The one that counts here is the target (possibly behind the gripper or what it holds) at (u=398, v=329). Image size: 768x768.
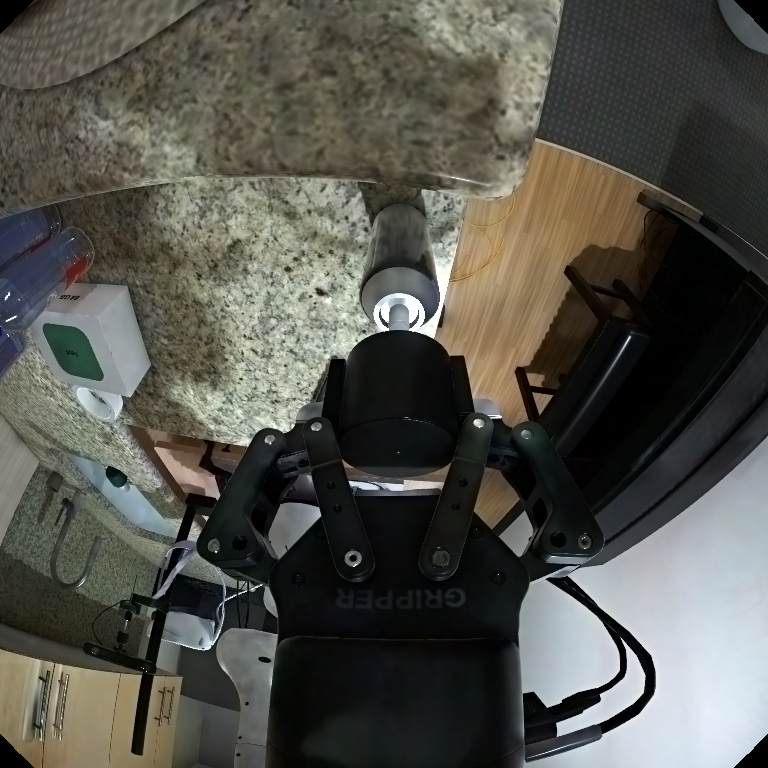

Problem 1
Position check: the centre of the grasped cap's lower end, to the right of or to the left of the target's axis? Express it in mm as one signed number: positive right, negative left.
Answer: 0.5
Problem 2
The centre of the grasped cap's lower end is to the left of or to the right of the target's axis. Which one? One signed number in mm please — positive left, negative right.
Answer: -0.5
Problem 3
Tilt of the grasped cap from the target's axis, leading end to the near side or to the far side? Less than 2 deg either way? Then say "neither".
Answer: Near side
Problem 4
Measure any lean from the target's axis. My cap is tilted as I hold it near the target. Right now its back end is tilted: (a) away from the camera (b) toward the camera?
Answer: a
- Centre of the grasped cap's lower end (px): (399, 368)
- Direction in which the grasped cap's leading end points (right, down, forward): [0.04, -0.77, 0.64]
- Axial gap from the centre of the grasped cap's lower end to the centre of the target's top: 32.2 mm
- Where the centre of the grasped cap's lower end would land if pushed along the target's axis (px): (399, 329)
